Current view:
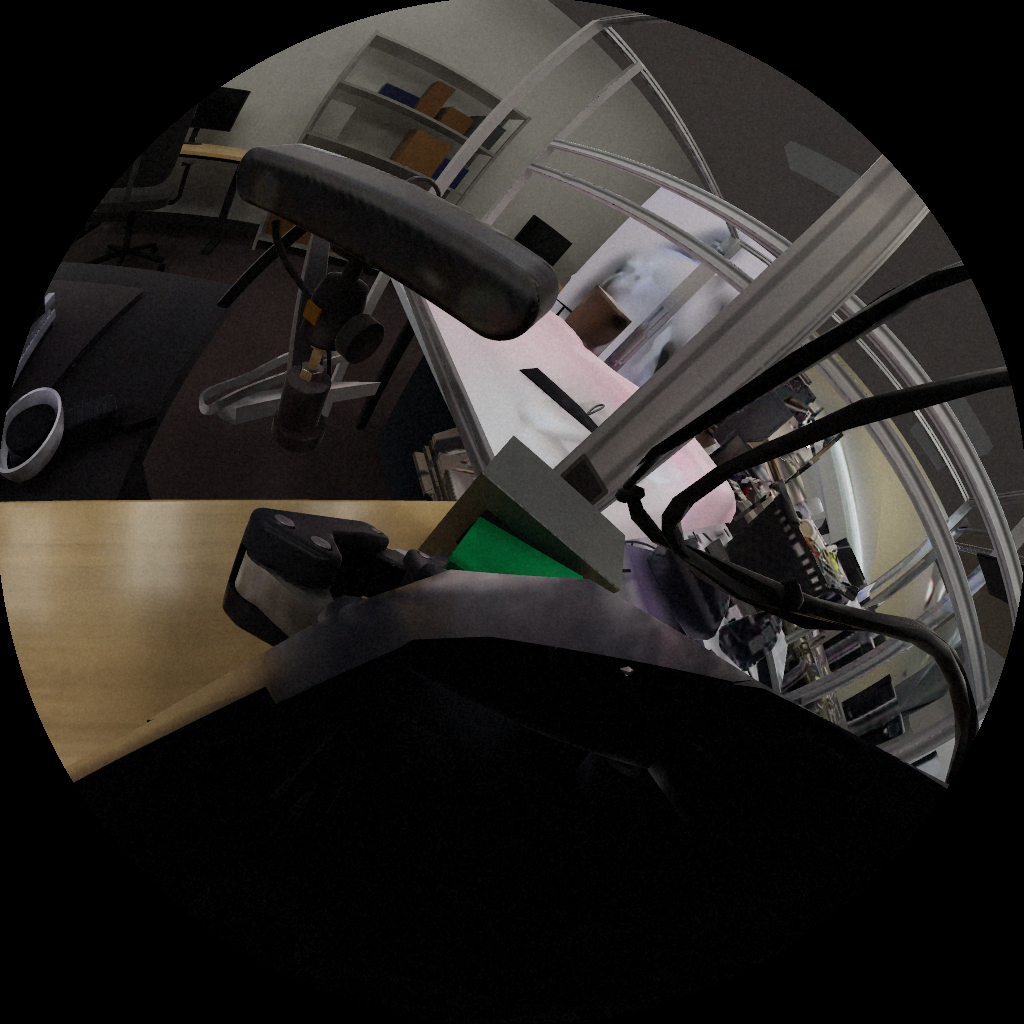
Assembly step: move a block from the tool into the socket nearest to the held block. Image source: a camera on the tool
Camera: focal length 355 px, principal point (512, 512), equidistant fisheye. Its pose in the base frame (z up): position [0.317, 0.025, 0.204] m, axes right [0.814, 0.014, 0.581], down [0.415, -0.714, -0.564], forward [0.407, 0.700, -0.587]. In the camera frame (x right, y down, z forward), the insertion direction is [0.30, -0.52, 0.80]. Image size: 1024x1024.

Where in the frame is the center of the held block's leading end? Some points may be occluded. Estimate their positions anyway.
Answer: (519, 565)
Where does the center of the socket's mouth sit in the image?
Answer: (515, 563)
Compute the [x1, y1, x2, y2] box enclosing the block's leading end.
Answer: [459, 515, 583, 609]
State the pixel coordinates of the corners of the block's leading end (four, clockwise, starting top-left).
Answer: (479, 515), (583, 576), (554, 609), (459, 554)
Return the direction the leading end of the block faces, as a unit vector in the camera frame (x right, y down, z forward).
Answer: [0.29, -0.49, 0.82]
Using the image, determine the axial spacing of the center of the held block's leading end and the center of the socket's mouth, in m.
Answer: 0.0025 m
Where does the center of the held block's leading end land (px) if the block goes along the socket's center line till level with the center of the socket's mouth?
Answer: (520, 562)
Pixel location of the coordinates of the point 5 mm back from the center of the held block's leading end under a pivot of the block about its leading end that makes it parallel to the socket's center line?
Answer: (516, 571)
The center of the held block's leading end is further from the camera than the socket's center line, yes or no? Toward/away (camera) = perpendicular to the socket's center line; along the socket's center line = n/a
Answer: No
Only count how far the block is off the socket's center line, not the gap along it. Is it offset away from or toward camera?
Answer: Toward
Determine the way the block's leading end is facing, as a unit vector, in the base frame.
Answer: [0.37, 0.93, -0.04]
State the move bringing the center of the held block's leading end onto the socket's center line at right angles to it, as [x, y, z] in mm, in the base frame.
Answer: [-1.3, 0.5, -2.8]
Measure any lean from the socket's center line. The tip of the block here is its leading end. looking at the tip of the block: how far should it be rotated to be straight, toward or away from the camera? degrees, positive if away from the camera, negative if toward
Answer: -2.5°
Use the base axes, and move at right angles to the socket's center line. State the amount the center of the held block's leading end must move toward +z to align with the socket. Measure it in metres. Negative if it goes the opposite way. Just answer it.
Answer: -0.0028
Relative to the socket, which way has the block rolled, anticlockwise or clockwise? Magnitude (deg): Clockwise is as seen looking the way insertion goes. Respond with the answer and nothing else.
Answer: Anticlockwise, 12.5°
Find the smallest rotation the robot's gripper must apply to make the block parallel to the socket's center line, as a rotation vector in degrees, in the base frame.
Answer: [2, -1, 1]
